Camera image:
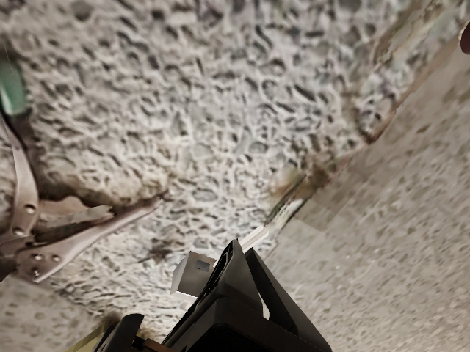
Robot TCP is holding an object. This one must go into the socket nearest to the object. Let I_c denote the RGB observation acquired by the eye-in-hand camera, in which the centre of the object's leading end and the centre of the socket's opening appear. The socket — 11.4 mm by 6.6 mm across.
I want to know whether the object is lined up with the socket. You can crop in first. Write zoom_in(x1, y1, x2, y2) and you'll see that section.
zoom_in(160, 240, 260, 340)
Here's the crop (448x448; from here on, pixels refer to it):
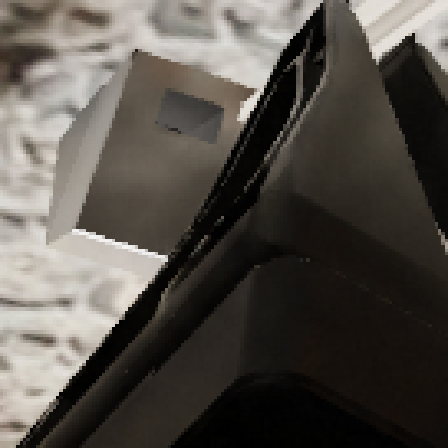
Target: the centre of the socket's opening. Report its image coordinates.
(190, 116)
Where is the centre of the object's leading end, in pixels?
(251, 119)
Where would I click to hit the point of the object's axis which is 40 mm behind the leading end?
(371, 29)
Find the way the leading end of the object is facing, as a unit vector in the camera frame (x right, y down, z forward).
[-0.52, 0.61, 0.60]
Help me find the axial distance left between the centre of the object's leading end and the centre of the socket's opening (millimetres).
1.9 mm
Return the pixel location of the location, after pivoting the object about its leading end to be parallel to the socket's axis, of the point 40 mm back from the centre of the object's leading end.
(326, 74)
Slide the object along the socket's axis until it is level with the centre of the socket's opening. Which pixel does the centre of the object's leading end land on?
(248, 121)
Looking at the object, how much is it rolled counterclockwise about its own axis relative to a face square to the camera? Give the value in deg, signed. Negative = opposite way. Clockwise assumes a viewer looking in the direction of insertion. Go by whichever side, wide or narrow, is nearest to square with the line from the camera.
32
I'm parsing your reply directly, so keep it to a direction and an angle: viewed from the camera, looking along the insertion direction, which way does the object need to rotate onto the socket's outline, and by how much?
counterclockwise 7°
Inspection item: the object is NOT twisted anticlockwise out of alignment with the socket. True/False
True
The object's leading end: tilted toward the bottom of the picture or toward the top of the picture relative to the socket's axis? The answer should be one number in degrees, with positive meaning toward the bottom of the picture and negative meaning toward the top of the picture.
11
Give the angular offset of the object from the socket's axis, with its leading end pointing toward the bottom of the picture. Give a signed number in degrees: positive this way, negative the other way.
11
